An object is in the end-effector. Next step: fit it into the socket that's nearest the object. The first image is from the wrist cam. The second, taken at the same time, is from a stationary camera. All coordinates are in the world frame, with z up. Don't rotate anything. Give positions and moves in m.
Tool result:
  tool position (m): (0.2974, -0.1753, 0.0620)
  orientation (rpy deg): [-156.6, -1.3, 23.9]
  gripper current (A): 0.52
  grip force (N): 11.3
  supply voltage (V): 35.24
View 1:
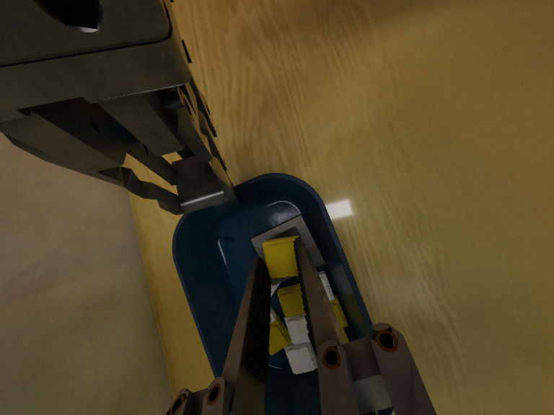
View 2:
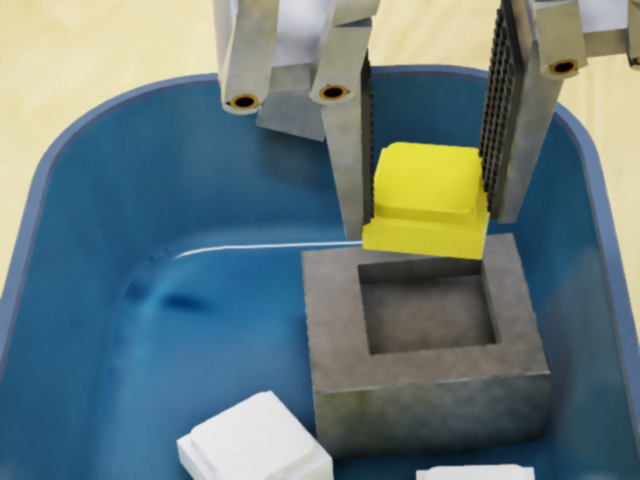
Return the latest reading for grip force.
11.3 N

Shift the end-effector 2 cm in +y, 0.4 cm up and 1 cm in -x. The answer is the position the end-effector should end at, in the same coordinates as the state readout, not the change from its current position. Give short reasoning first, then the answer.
Now at (0.2974, -0.1753, 0.0620)
Move by (-0.0100, 0.0200, 0.0040)
x: 0.2974 - 0.0100 = 0.2874
y: -0.1753 + 0.0200 = -0.1553
z: 0.0620 + 0.0040 = 0.0660
Answer: (0.2874, -0.1553, 0.0660)
